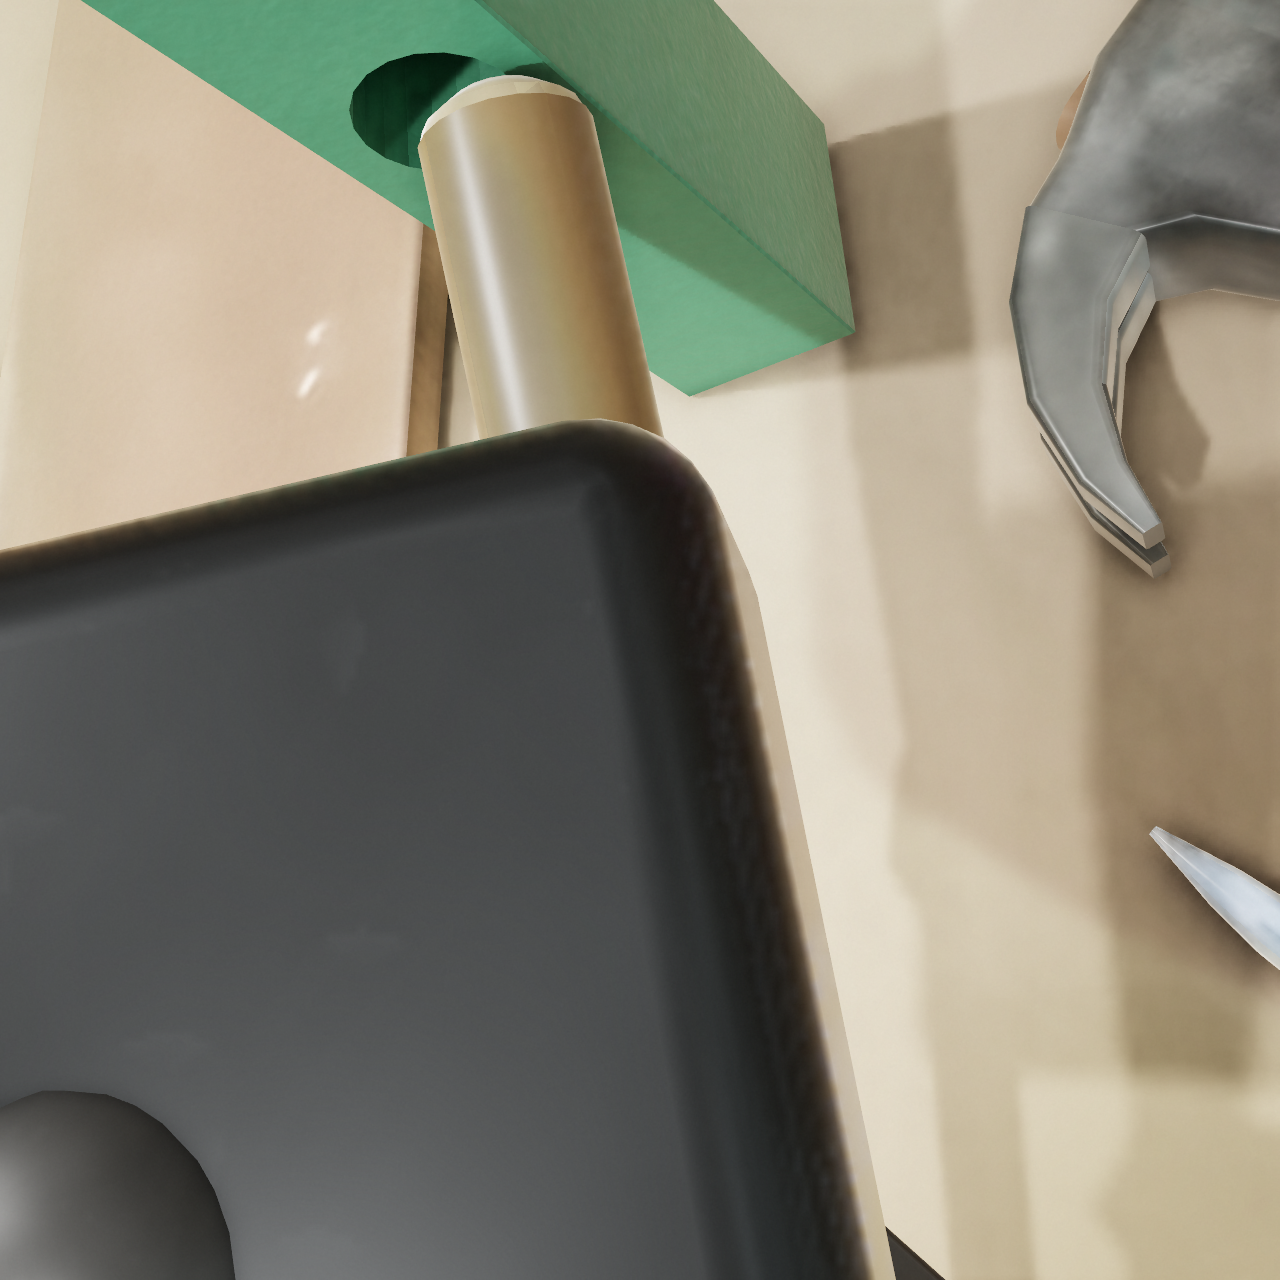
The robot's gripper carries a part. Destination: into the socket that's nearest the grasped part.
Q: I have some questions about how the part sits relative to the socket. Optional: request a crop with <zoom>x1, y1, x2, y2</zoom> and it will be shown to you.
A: <zoom>190, 0, 740, 550</zoom>
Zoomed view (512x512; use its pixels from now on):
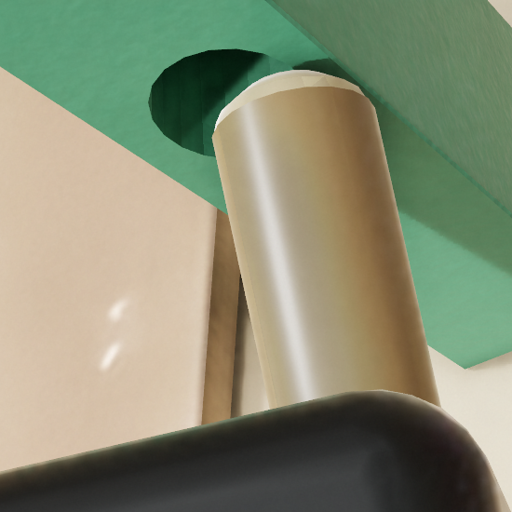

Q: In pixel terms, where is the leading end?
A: (286, 90)

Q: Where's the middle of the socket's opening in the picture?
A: (232, 107)

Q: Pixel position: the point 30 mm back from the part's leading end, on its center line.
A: (331, 298)

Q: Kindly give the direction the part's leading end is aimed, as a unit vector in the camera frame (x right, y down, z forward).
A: [-0.21, -0.97, 0.06]

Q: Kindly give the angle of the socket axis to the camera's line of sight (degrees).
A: 51°

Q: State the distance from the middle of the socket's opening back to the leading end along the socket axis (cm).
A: 0.3 cm

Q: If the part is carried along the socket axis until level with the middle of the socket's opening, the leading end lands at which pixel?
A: (284, 72)

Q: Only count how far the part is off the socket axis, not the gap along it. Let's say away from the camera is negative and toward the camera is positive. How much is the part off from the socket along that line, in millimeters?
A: +7 mm

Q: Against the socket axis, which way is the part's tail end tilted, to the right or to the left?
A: Right

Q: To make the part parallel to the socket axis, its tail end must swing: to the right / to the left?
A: Left

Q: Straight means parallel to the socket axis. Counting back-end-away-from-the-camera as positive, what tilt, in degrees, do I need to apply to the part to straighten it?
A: -13 degrees

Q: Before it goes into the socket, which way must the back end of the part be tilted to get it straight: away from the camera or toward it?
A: The back end must be tilted 13° toward the camera.

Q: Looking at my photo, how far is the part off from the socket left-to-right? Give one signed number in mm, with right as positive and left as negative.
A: +8 mm

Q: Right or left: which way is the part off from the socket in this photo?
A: It's off to the right.
